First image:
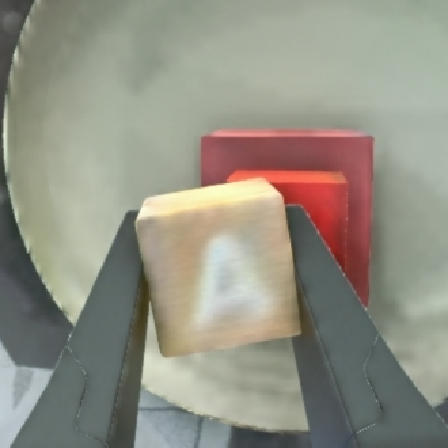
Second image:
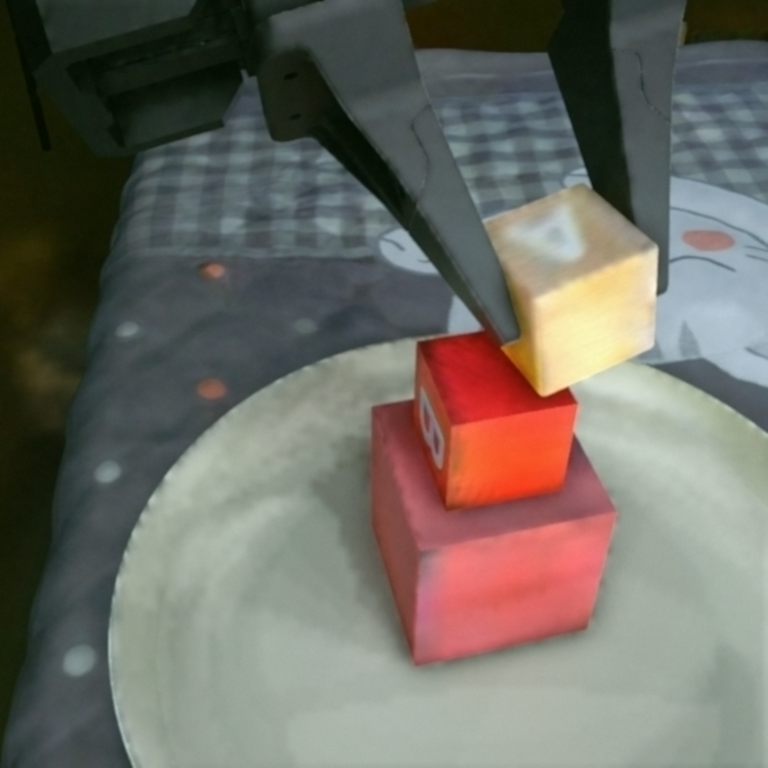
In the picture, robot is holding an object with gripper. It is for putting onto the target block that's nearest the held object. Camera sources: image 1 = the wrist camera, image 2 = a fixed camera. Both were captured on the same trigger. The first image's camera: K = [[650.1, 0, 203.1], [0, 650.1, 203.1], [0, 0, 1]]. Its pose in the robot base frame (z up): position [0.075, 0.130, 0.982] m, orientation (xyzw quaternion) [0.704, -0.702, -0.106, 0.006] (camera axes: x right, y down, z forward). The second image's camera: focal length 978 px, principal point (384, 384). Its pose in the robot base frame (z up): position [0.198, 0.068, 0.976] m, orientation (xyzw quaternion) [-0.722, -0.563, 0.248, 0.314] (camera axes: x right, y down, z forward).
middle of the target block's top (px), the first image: (284, 242)
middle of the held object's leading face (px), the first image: (214, 246)
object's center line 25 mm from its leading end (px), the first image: (220, 273)
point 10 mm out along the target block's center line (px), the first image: (283, 251)
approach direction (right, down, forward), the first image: [0.14, -0.16, 0.98]
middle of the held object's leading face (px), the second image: (565, 336)
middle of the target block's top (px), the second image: (494, 371)
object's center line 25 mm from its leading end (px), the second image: (561, 250)
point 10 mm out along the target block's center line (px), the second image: (497, 338)
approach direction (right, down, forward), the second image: [0.00, 0.73, 0.68]
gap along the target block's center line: 7.3 mm
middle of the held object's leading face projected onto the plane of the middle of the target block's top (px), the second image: (561, 360)
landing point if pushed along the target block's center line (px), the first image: (218, 239)
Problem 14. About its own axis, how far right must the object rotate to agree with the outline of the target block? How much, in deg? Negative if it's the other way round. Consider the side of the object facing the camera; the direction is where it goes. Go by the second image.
-9
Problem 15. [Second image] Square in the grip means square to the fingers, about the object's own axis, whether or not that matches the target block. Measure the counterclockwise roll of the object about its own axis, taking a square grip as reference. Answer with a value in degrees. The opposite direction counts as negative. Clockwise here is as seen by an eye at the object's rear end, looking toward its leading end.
8
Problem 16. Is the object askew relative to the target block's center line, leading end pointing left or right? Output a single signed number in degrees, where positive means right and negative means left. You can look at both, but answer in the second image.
9
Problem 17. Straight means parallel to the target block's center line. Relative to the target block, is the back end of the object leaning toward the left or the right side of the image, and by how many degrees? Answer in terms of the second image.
Toward the left side, 9 degrees
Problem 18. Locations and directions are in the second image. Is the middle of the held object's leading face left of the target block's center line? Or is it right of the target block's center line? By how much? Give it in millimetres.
right, 15.0 mm
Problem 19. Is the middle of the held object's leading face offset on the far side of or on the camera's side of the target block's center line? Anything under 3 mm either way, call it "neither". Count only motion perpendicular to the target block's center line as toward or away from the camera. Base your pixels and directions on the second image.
far side
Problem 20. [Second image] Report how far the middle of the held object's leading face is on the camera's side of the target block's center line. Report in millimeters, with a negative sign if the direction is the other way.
-6.7
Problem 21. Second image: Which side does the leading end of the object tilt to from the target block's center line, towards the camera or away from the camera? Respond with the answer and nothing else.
away
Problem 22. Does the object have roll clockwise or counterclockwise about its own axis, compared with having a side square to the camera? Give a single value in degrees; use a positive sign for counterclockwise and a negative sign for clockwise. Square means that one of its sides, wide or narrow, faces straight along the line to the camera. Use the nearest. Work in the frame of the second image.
29
